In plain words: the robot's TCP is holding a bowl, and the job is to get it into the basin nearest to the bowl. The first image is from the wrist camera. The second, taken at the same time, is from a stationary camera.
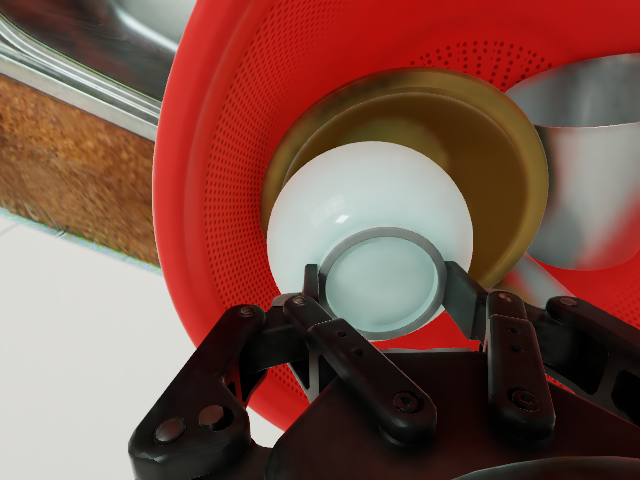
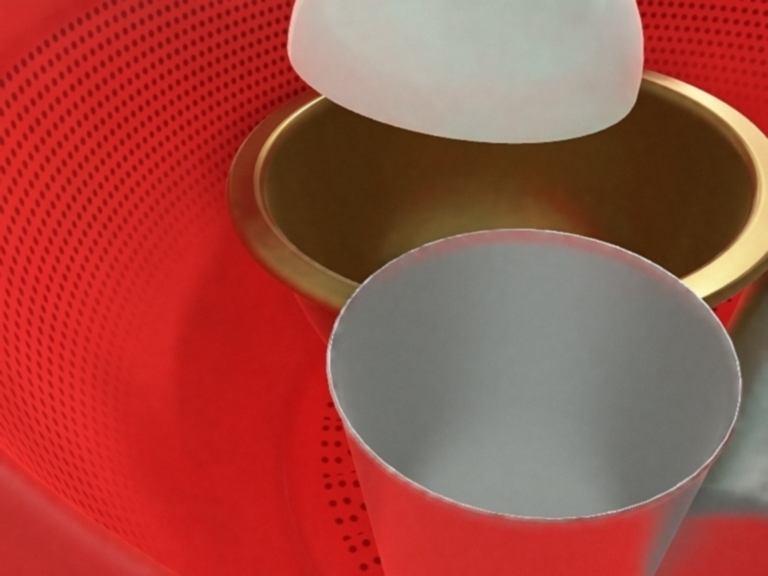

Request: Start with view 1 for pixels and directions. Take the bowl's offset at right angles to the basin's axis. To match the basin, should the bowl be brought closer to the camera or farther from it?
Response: Farther
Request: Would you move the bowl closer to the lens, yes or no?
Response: No
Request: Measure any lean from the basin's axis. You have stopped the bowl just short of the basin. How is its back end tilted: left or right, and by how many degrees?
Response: Right, 6°
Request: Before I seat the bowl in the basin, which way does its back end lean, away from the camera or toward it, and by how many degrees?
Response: Toward the camera, by 7 degrees.
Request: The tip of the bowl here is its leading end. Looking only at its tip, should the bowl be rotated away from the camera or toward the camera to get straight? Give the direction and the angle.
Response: Toward the camera, 7°
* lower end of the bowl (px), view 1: x=365, y=242
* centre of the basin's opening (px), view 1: x=397, y=224
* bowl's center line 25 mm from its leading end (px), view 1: x=371, y=259
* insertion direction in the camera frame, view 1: [0.05, -0.53, 0.85]
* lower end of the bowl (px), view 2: x=461, y=63
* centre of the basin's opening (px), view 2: x=498, y=153
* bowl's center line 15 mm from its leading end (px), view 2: x=468, y=22
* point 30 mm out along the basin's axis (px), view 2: x=502, y=74
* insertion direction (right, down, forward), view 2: [0.05, 0.78, 0.63]
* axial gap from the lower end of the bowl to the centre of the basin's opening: 0.0255 m
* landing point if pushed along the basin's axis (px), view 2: x=460, y=127
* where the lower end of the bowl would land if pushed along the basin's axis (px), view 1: x=363, y=222
